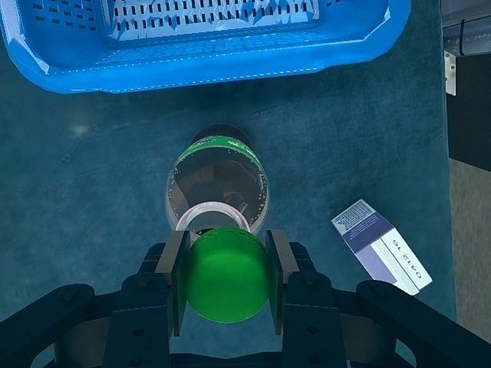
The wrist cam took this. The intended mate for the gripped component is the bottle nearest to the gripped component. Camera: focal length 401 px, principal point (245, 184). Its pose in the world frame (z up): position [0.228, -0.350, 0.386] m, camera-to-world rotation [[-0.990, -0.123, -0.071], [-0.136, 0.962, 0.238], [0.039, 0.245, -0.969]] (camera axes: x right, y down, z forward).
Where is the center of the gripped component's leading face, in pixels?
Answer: (227, 263)

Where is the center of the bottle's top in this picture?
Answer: (211, 254)

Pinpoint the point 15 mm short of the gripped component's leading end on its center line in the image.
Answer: (227, 286)

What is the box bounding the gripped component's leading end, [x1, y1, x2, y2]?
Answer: [187, 226, 268, 297]

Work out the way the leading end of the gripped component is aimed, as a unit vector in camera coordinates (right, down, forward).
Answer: [-0.05, -0.34, 0.94]

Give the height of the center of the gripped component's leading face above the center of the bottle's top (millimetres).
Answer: 8.5 mm

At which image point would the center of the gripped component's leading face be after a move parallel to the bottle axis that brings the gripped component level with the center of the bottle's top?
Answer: (227, 253)

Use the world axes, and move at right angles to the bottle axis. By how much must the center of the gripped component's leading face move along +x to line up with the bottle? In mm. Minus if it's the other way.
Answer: 6.5

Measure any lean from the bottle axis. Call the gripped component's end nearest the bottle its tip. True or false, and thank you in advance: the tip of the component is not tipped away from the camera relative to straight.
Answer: True

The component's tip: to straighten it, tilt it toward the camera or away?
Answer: Away, by 6°.

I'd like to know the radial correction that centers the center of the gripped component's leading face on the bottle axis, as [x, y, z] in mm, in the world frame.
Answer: [6.5, 0.9, 0.0]

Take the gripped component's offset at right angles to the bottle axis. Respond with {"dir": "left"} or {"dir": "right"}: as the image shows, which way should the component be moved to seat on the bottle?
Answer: {"dir": "left"}

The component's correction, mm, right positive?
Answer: -6.6 mm

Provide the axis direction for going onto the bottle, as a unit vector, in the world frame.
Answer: [0.00, 0.00, -1.00]

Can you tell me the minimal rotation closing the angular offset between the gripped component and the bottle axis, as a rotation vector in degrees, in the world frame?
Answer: [6, 1, 0]
